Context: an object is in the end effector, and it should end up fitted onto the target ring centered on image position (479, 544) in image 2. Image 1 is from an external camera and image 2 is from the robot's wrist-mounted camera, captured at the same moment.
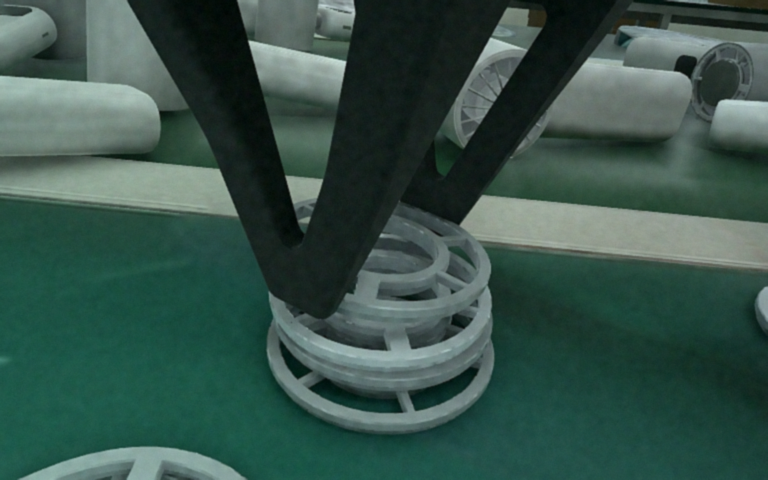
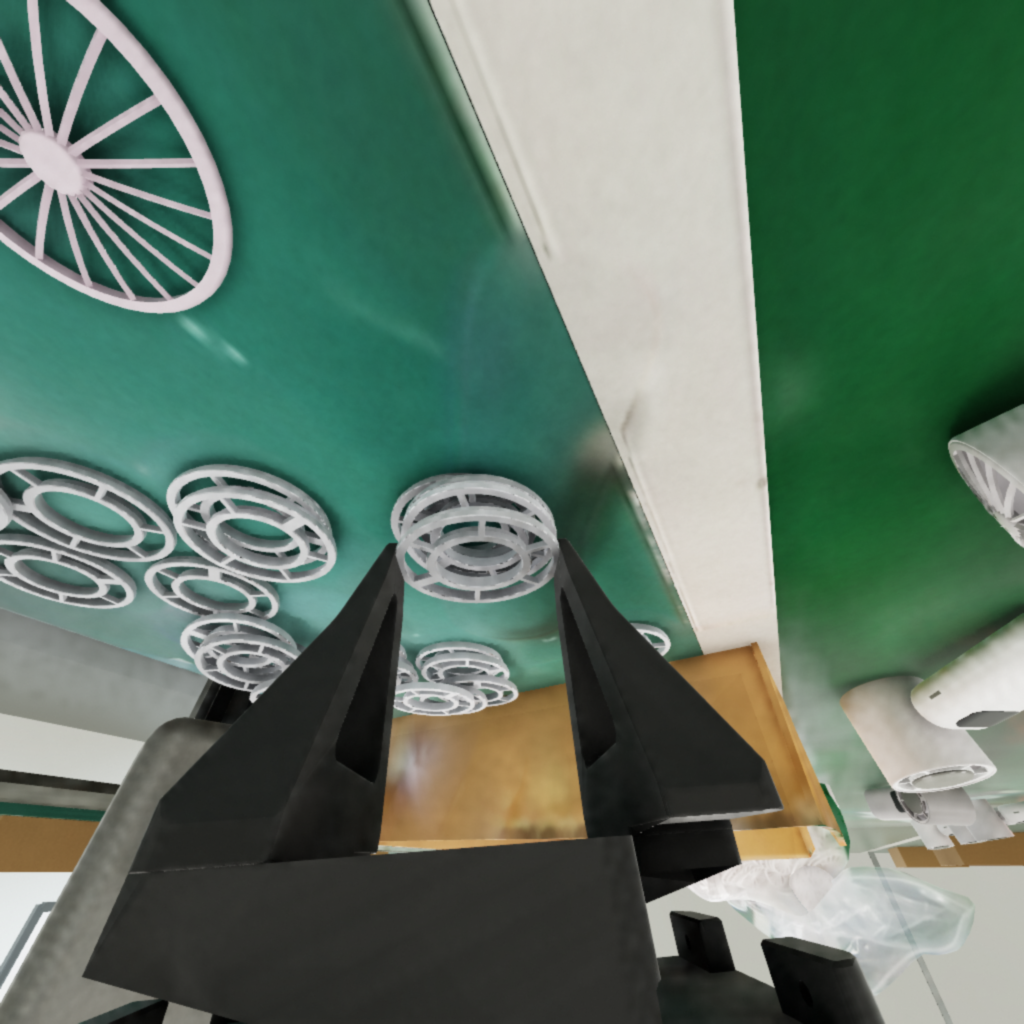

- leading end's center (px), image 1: (376, 258)
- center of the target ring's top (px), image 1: (381, 283)
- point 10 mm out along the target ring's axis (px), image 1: (384, 247)
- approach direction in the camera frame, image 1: [-0.08, 0.88, 0.48]
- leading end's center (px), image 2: (479, 554)
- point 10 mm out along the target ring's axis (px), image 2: (477, 568)
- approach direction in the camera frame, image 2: [0.00, -0.74, 0.67]
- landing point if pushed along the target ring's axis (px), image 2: (480, 540)
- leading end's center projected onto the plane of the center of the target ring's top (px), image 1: (374, 279)
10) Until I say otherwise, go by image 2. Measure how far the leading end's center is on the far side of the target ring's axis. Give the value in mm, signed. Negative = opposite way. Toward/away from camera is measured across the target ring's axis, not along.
-2
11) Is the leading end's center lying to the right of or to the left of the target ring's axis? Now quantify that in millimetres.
0 mm
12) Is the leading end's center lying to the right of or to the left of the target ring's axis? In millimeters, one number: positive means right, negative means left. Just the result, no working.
0
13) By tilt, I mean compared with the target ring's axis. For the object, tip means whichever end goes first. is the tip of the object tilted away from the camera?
no
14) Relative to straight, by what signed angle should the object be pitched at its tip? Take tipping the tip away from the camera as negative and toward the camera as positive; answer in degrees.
-3°
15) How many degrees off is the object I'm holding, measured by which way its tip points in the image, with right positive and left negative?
-4°
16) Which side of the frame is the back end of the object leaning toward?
Right
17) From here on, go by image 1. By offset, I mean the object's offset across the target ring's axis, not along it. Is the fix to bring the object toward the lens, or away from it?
Toward the lens, 1 mm.
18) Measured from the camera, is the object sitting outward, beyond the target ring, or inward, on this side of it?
Outward
